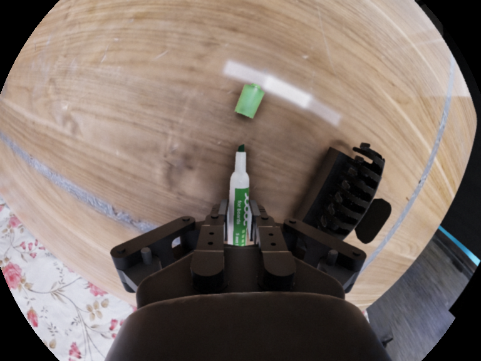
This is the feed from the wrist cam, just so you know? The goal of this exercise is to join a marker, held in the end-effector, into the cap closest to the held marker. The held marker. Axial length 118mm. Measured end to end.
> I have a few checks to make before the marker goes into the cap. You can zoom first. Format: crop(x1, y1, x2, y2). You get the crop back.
crop(190, 90, 300, 200)
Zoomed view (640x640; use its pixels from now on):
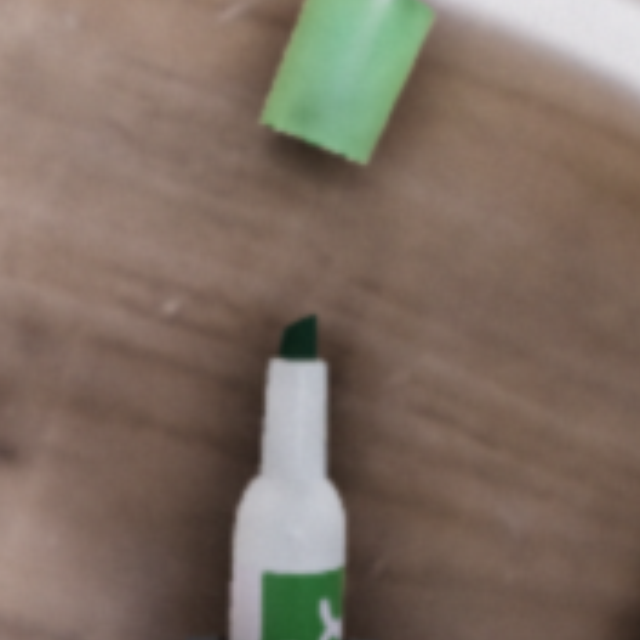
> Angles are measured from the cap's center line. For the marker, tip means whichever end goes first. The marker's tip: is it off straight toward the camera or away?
Away, by 8°.
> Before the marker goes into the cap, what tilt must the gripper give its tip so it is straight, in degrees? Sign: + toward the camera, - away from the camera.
+8°
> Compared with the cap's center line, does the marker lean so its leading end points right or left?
Left
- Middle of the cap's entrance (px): (312, 143)
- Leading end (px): (305, 313)
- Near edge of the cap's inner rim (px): (311, 142)
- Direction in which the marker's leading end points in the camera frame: [0.04, -0.97, -0.23]
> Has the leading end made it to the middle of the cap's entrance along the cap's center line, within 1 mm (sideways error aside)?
No
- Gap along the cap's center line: 2.2 cm
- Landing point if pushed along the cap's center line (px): (367, 165)
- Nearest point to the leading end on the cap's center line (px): (252, 292)
